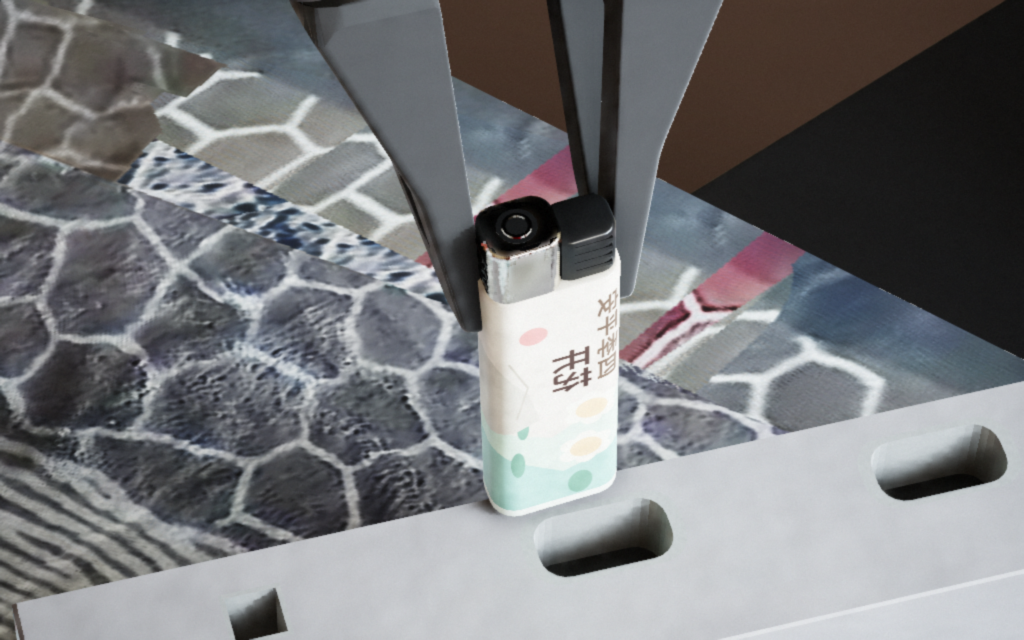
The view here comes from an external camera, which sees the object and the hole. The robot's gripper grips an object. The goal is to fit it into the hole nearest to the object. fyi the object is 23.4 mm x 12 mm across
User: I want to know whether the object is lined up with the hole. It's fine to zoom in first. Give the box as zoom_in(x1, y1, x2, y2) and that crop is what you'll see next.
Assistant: zoom_in(280, 120, 800, 640)
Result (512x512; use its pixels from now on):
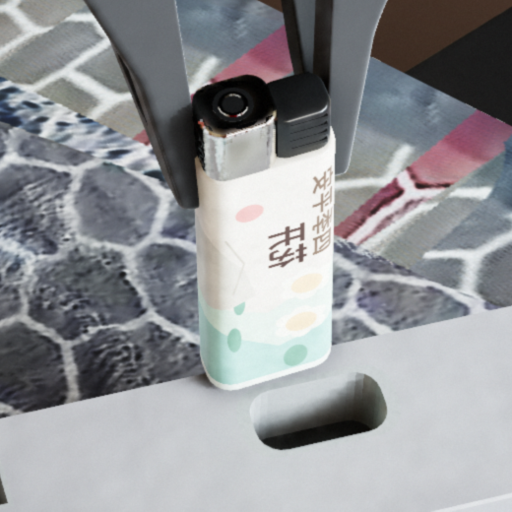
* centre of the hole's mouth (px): x=318, y=410
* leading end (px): x=265, y=353
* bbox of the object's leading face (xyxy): [200, 314, 331, 392]
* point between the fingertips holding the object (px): x=256, y=177
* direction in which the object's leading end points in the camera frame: [0.01, 0.55, 0.83]
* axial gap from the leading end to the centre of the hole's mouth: 1.9 mm
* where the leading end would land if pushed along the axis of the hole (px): x=265, y=358
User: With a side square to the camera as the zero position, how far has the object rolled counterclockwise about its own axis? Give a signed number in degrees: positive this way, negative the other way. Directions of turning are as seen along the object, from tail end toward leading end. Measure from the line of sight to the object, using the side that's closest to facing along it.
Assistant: 18
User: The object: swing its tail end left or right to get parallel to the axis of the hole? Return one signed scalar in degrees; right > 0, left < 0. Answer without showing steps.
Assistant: 2
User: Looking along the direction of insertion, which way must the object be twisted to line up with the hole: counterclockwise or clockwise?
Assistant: clockwise
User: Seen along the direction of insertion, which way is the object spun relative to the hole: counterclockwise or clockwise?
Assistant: It's spun counterclockwise.
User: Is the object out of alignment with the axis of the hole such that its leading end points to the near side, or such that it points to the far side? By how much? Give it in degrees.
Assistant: far side, 3 deg
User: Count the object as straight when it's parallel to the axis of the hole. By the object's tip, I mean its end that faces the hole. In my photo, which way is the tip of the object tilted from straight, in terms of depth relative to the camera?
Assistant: Away from the camera
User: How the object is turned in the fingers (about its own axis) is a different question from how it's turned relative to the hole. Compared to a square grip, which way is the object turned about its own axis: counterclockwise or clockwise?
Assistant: counterclockwise
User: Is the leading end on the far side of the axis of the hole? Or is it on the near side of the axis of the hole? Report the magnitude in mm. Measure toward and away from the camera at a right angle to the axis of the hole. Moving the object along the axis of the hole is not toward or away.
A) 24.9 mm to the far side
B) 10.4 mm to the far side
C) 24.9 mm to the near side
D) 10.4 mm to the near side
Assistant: B
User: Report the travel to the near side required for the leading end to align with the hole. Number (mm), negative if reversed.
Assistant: 10.4
